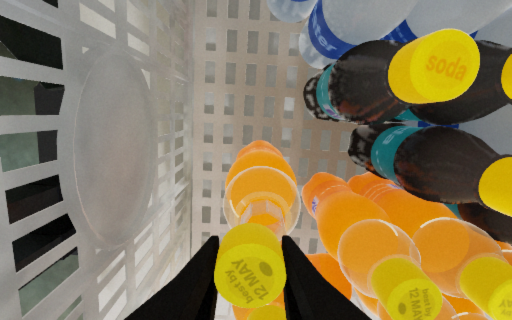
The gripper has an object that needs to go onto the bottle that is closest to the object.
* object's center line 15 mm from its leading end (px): x=250, y=272
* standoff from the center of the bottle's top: 8 mm
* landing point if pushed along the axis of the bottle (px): x=250, y=242
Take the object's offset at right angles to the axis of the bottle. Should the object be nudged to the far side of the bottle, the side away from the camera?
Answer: No
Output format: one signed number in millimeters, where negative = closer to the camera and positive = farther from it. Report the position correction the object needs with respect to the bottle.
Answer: -5
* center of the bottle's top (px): x=263, y=232
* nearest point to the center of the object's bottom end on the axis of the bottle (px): x=263, y=241
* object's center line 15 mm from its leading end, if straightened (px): x=249, y=272
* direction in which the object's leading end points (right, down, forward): [-0.02, -0.18, 0.98]
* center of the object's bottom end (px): x=250, y=251
